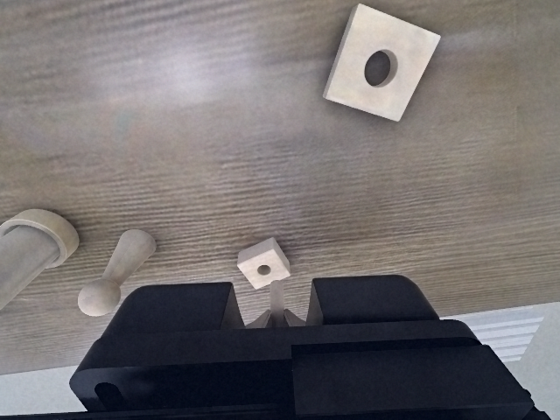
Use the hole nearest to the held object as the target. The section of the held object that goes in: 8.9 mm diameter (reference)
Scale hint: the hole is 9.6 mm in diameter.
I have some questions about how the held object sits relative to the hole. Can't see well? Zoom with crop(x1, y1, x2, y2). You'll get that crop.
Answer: crop(230, 240, 330, 340)
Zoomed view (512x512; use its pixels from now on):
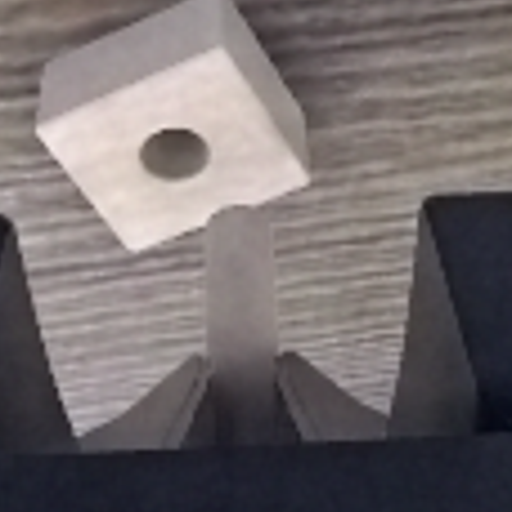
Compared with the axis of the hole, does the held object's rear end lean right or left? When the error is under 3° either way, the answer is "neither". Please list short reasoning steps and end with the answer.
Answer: Leading end at (238,226)
30 mm back along its center line: (242,428)
If it were straight, that would be at (248,425)
The difference has a component of 5.7 px left
At about 8.99 px/mm, that's 5.7 / 8.99 = 0.6 mm
Its rear end leans asin(0.6 / 30) = 1° that way, so its leading end points right
Final answer: neither
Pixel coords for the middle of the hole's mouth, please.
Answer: (175,156)
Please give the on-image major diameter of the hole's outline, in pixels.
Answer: 69 px
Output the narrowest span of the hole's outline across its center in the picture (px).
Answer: 50 px
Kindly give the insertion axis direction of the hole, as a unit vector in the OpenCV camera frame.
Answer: [-0.05, -0.49, 0.87]
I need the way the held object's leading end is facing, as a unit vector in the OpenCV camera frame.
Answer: [-0.03, -0.51, 0.86]
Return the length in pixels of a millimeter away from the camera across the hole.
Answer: 5.3
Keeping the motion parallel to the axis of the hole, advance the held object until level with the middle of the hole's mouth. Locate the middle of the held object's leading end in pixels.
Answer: (234,141)
